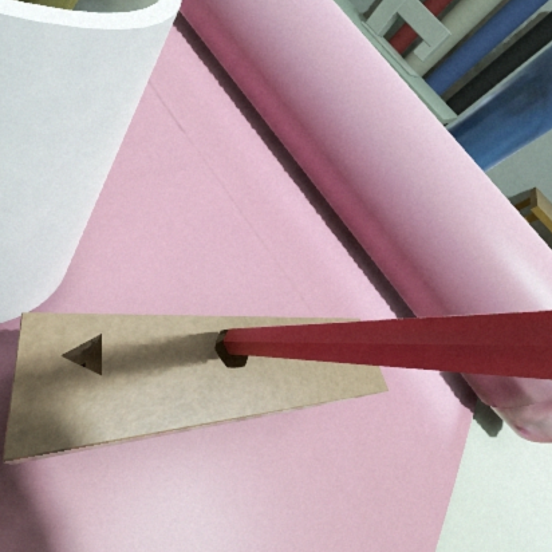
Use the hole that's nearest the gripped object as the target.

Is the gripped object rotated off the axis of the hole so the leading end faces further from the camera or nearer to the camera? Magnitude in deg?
further, 8 degrees

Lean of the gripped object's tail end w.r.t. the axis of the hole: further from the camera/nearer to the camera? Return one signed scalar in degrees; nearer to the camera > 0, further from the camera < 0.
+8

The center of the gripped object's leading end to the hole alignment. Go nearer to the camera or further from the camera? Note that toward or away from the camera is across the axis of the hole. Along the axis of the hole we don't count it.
nearer

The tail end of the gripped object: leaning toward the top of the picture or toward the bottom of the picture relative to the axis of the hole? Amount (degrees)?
down, 16 degrees

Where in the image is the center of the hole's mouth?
(232, 348)

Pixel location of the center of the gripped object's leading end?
(235, 341)

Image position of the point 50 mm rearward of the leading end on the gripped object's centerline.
(395, 342)

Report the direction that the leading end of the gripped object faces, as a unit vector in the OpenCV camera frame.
[-0.50, 0.18, 0.85]

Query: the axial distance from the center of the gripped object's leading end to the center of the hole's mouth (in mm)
1.8 mm

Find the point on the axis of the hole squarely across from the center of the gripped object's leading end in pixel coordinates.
(235, 346)

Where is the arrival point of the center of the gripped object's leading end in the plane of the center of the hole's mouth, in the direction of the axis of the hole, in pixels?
(232, 343)
